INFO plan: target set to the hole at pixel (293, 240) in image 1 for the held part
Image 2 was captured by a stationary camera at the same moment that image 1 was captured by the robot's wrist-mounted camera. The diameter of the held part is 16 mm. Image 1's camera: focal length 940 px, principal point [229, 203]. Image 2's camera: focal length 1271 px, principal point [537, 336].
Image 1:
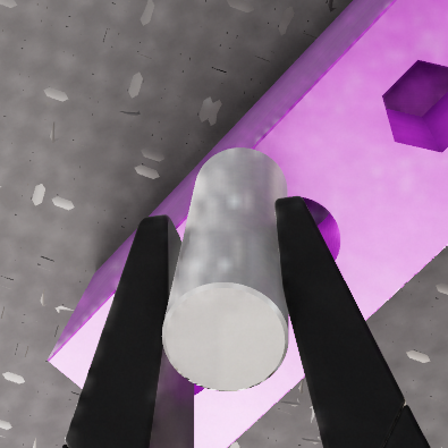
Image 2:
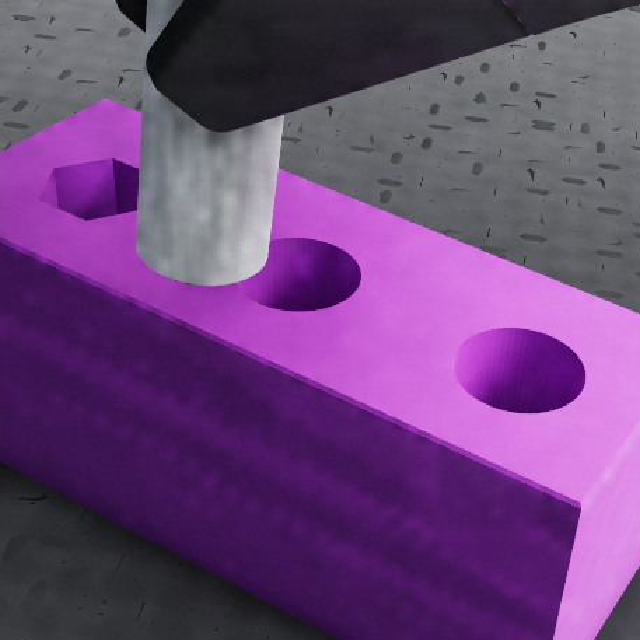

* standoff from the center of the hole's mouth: 10.7 mm
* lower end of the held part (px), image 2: [202, 251]
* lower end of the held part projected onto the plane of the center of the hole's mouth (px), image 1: [244, 172]
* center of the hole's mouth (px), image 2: [297, 273]
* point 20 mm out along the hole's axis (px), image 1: [293, 282]
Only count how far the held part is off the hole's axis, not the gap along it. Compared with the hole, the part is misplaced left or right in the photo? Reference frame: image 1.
Left
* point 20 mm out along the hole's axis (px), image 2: [300, 147]
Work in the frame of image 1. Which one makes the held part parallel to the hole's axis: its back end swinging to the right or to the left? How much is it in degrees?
left, 1 degree
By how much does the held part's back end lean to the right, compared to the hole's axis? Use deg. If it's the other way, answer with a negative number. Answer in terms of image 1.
+1
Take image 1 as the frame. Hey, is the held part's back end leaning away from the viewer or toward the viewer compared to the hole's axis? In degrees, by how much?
away, 5 degrees
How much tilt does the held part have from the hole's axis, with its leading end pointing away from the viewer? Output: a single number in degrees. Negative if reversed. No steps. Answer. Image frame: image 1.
-5
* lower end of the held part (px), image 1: [241, 190]
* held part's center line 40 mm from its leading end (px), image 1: [228, 304]
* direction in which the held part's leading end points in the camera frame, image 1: [0.05, -0.40, 0.92]
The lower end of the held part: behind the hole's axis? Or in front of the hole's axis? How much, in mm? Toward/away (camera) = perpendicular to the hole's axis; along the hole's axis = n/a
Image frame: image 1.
in front, 12.4 mm
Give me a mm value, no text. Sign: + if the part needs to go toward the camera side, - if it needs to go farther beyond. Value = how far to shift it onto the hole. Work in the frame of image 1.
-12.4
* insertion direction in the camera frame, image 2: [-0.13, 0.78, 0.61]
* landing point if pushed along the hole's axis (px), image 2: [204, 319]
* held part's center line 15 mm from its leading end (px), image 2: [211, 146]
